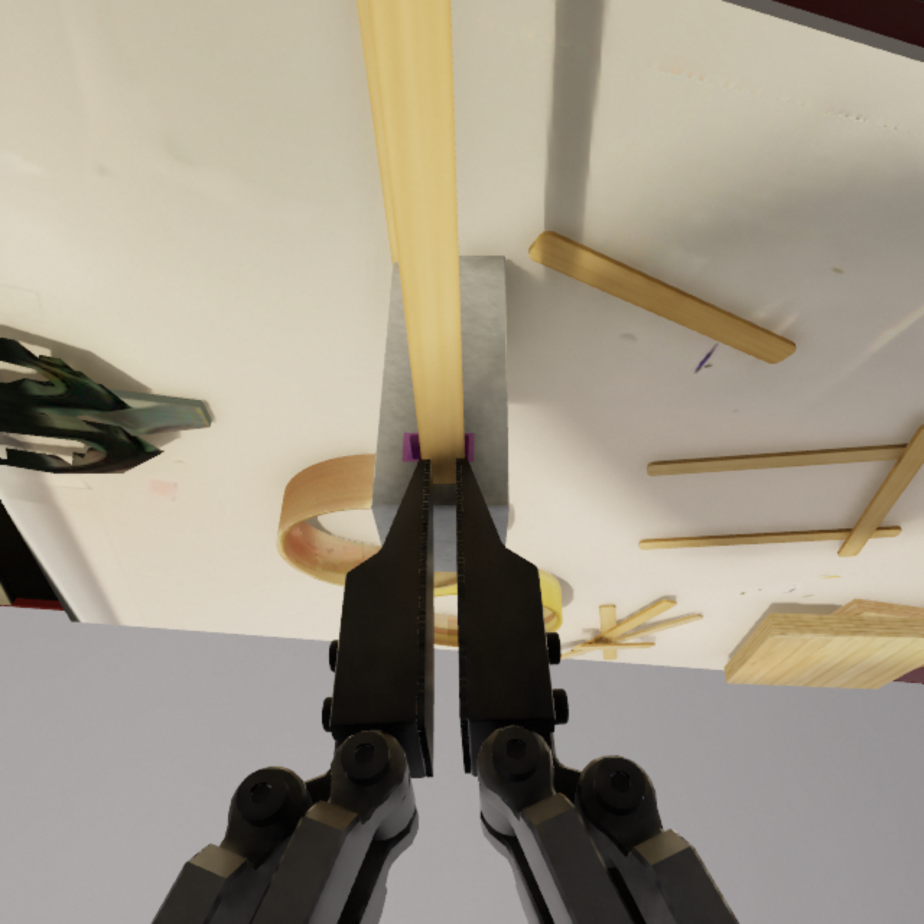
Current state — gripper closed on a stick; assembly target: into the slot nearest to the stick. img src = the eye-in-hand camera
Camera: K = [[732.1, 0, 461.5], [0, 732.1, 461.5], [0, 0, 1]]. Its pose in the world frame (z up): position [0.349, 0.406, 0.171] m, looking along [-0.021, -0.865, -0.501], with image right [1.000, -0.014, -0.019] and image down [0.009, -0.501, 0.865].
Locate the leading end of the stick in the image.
(444, 480)

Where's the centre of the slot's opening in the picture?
(438, 447)

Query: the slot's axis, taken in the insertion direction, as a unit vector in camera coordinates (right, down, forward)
[0.01, 0.50, 0.87]

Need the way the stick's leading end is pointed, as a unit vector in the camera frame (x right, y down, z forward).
[0.02, 0.57, 0.82]

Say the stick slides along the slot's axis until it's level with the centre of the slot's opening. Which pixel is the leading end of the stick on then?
(445, 486)

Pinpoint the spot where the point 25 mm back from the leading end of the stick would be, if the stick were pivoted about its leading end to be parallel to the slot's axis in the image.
(440, 413)

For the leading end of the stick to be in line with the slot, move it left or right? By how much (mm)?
left, 0.9 mm

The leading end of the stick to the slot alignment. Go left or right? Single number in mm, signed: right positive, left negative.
-0.9

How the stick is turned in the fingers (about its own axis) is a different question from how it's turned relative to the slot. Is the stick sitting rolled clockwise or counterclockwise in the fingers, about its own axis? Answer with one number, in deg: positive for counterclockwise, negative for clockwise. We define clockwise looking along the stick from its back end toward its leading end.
0

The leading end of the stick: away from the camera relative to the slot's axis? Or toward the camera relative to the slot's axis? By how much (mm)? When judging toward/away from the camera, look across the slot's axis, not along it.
toward, 10.0 mm

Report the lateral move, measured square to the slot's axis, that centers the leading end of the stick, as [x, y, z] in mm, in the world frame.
[-1.8, 0.0, -9.9]

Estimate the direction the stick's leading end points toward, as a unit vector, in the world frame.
[0.01, -1.00, 0.08]

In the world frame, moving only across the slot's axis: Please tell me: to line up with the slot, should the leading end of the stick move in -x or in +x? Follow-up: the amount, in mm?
-x, 1.8 mm

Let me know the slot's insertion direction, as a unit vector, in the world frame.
[0.00, -1.00, 0.00]

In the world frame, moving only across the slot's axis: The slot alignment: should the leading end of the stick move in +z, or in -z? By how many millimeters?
-z, 9.9 mm

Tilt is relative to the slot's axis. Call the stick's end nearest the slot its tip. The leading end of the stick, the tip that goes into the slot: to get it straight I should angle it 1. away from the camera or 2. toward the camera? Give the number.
1

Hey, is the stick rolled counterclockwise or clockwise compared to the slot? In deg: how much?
counterclockwise, 2 degrees
